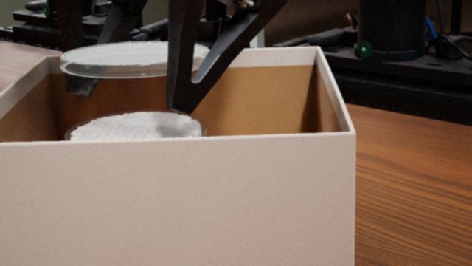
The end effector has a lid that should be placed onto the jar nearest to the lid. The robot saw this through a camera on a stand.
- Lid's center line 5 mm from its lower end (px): (136, 54)

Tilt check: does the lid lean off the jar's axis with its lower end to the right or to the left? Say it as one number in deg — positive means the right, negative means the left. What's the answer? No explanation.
-1

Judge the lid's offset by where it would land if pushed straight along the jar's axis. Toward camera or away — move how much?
11 mm toward the camera.

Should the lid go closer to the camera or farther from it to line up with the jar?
Closer
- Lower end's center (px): (136, 63)
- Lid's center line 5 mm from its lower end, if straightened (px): (135, 54)

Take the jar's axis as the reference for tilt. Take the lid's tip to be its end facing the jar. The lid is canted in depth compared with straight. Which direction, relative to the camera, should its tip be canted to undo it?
Away from the camera

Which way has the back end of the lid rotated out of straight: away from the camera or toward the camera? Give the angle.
Away from the camera, 3°
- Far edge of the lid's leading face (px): (135, 52)
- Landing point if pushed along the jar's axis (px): (141, 123)
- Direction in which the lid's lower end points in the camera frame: [0.02, 0.97, 0.26]
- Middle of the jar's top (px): (135, 129)
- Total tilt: 3°
